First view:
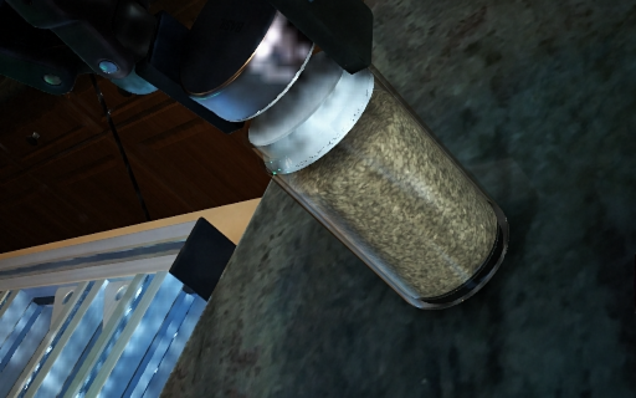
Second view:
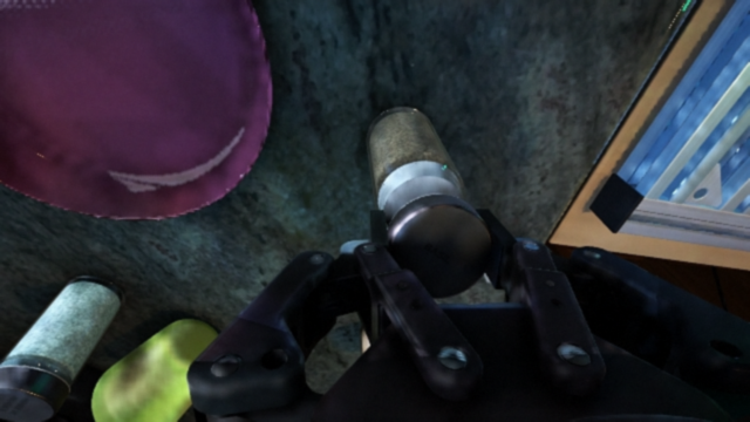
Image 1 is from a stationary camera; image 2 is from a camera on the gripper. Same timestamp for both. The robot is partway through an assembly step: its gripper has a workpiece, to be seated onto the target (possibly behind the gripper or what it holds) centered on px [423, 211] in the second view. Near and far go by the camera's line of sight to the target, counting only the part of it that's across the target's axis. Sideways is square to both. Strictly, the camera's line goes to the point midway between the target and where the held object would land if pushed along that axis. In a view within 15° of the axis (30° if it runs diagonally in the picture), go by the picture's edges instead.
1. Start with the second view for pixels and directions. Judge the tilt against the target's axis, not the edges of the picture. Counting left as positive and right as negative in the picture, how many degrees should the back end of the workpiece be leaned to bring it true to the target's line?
5°

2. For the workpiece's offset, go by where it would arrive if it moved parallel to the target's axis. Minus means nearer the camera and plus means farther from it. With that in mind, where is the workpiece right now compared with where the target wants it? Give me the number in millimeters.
+9 mm

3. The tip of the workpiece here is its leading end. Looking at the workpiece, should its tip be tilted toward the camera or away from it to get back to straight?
toward

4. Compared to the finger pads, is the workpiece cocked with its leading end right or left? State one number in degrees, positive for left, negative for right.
3

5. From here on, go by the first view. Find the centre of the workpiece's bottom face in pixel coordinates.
(265, 52)

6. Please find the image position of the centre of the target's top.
(292, 93)

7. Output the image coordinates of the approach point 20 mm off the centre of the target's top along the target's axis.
(244, 43)

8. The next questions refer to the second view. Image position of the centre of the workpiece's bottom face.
(434, 240)

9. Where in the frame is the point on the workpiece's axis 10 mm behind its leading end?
(439, 250)

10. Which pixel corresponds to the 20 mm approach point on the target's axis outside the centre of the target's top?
(432, 239)

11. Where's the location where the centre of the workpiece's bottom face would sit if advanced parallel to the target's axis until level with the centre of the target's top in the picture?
(429, 224)

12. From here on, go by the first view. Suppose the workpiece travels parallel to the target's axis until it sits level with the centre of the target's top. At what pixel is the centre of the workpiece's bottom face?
(291, 80)
